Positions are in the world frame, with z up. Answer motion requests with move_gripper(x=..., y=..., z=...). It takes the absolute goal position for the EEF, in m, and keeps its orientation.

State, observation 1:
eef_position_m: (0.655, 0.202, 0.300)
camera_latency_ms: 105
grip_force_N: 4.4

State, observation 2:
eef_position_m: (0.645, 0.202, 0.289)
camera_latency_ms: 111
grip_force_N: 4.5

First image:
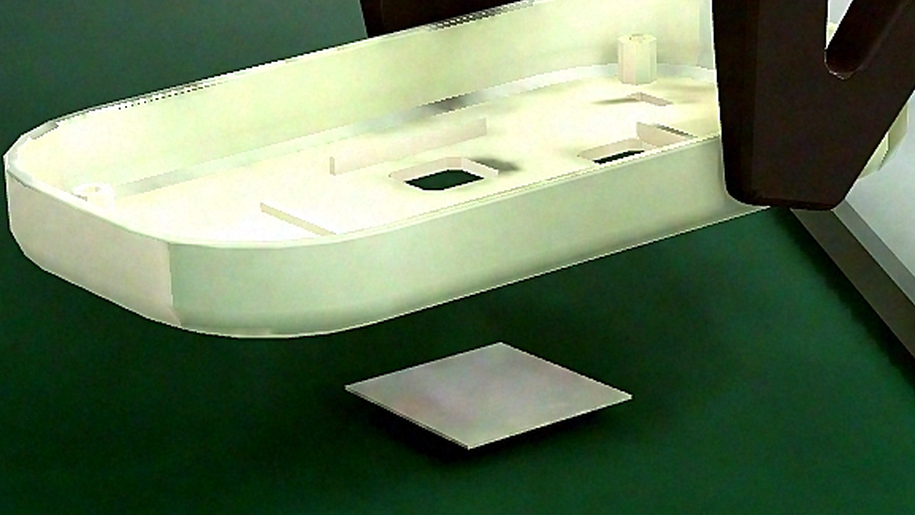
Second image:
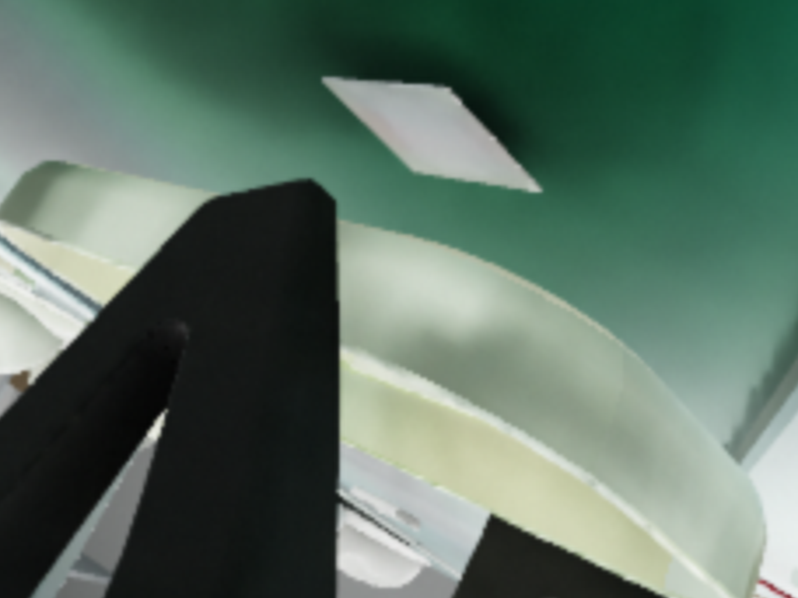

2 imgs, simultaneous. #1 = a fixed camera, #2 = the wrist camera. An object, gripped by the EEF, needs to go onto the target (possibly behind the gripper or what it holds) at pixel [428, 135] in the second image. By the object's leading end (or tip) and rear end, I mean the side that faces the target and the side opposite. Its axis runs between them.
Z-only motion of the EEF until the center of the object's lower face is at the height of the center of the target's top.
move_gripper(x=0.645, y=0.202, z=0.266)

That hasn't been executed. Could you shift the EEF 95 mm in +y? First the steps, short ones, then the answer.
Now at (0.645, 0.202, 0.289)
Move by (0.000, 0.095, 0.000)
x: 0.645 + 0.000 = 0.645
y: 0.202 + 0.095 = 0.297
z: 0.289 + 0.000 = 0.289
Answer: move_gripper(x=0.645, y=0.297, z=0.289)

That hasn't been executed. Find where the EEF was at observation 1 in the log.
(0.655, 0.202, 0.300)

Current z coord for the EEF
0.289 m
